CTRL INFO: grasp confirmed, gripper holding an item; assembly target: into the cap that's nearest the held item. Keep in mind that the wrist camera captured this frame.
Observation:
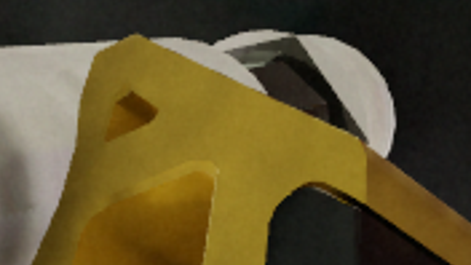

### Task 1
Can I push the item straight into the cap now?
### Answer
Not yet. Swing the item's back end 8.2° to the right and 3.3° toward the top of the picture, pivoting on its leading end. Then push it straight in.
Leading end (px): [261, 134]
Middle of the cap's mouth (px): [265, 133]
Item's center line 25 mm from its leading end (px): [166, 163]
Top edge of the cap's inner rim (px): [265, 50]
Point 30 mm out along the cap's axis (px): [191, 152]
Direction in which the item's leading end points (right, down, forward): [0.50, -0.03, 0.86]

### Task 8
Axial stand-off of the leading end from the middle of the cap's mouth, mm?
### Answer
Can't tell exactly from nearly end-on: probably 0 to 8 mm. A look from the side would settle it.
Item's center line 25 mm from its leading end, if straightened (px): [200, 150]
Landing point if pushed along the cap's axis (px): [265, 133]
